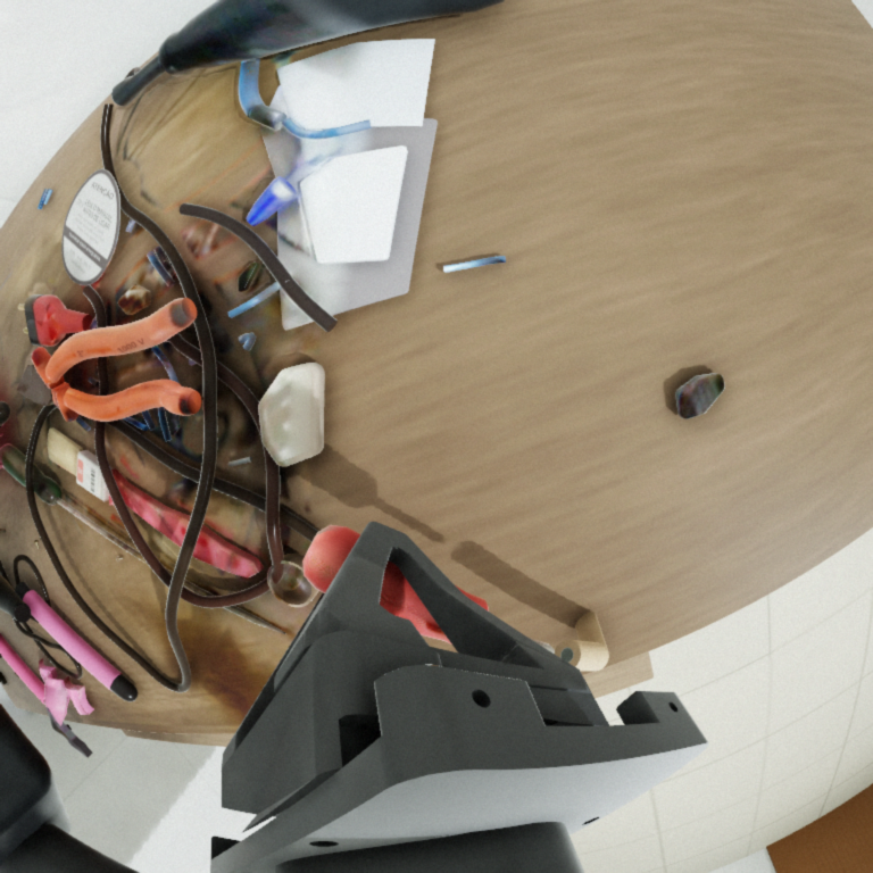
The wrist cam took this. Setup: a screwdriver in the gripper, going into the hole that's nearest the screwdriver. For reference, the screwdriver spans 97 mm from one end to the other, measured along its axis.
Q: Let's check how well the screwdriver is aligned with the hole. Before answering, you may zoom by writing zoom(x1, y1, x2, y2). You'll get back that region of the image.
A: zoom(520, 580, 640, 700)
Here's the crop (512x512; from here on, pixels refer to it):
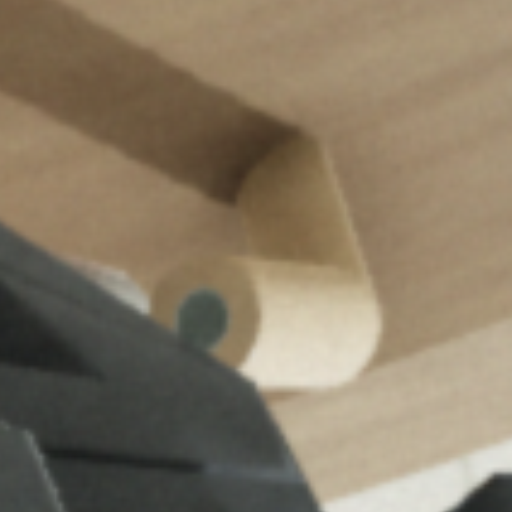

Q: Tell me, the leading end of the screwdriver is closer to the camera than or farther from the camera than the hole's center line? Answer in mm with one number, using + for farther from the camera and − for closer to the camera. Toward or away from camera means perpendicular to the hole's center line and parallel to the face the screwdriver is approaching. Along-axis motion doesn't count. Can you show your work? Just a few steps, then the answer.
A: Leading end at [144, 308], hole at [201, 320]
Gap along the axis ≈ 5.6 mm
Pushed straight in, it lands at [177, 311]
Its miss has a component of 25.3 px farther from the camera
Scale that way ≈ 9.27 px/mm
Offset = 25.3 / 9.27 = 2.7 mm
Final answer: 2.7
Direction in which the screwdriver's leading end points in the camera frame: [0.86, 0.48, 0.16]
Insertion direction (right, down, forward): [0.73, 0.41, 0.54]
